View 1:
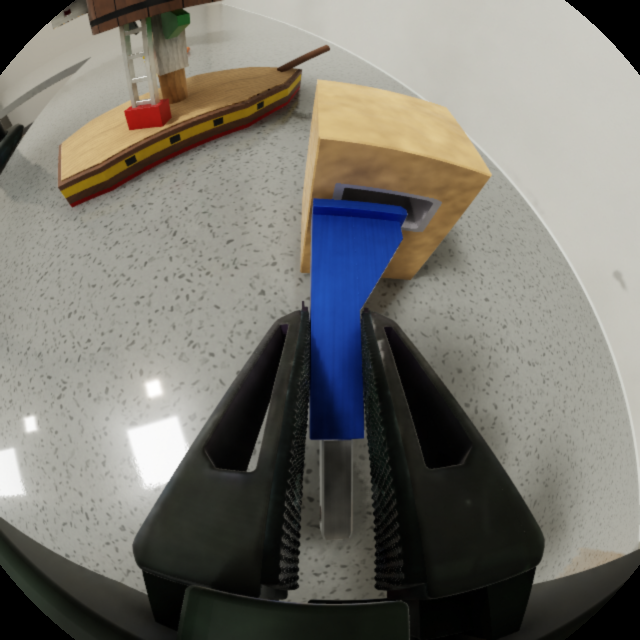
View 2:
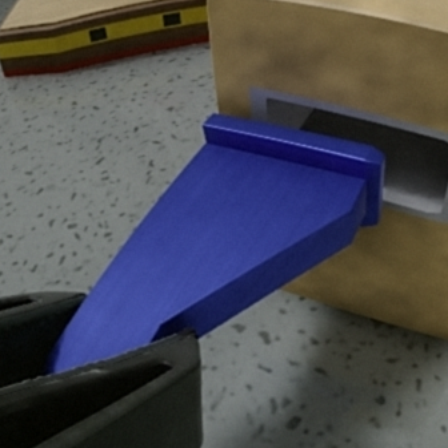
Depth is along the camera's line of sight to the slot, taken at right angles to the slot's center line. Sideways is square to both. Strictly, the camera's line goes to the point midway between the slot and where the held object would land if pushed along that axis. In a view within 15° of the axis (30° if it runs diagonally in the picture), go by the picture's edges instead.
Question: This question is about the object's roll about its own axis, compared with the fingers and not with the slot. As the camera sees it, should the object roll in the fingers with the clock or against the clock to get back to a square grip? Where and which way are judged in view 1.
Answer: against the clock
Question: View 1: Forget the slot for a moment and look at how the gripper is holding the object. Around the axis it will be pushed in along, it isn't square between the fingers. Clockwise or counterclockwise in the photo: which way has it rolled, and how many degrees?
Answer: clockwise, 7 degrees
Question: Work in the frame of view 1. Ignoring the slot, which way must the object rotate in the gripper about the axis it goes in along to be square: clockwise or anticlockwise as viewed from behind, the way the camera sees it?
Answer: anticlockwise
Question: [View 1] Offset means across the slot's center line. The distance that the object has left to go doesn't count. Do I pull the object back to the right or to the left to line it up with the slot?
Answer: right
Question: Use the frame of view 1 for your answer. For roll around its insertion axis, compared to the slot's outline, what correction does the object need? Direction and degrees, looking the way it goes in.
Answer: Clockwise 3°
